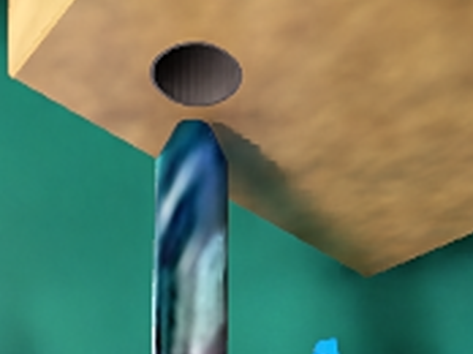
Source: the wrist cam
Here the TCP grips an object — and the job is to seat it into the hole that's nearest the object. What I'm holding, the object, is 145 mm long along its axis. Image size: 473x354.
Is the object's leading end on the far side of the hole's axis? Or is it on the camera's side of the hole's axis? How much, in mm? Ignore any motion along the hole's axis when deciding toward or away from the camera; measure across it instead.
Far side, 8.4 mm

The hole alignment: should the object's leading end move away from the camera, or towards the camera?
Towards

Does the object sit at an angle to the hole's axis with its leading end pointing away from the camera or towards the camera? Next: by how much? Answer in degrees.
Towards, 3°
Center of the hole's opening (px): (196, 76)
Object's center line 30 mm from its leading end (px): (190, 312)
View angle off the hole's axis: 51°
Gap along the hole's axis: 1.9 mm
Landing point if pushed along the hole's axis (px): (193, 116)
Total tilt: 4°
